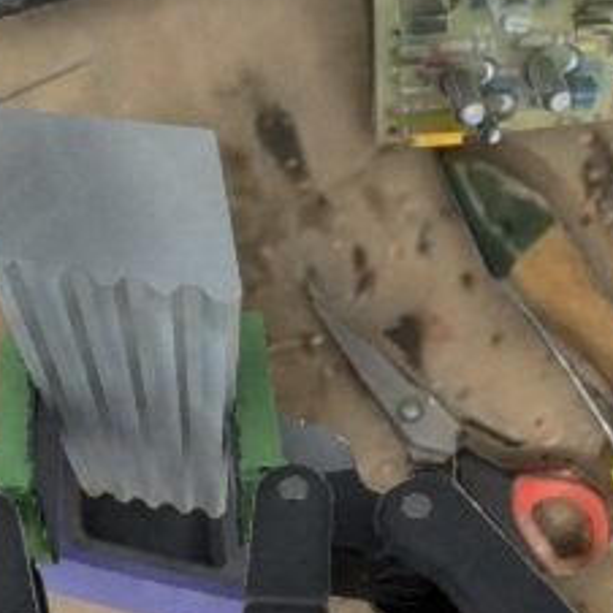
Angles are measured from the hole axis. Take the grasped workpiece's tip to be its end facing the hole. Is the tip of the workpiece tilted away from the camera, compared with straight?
Yes

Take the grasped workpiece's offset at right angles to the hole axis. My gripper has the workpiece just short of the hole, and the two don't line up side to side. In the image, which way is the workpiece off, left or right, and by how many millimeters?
Left, 3.2 mm

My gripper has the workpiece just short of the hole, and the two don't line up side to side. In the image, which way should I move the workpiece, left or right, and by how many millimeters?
Right, 3.2 mm

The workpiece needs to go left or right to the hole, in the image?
Right

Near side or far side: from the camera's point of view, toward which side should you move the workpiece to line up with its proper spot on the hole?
Near side

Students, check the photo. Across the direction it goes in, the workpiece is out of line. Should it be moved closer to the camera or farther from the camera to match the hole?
Closer

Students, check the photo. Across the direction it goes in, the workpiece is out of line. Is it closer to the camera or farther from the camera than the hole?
Farther

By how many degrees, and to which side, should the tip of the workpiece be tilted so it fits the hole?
7.2° to the left

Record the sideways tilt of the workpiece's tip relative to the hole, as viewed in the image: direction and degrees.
Right, 7.2°

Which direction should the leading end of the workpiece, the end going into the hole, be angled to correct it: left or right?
left
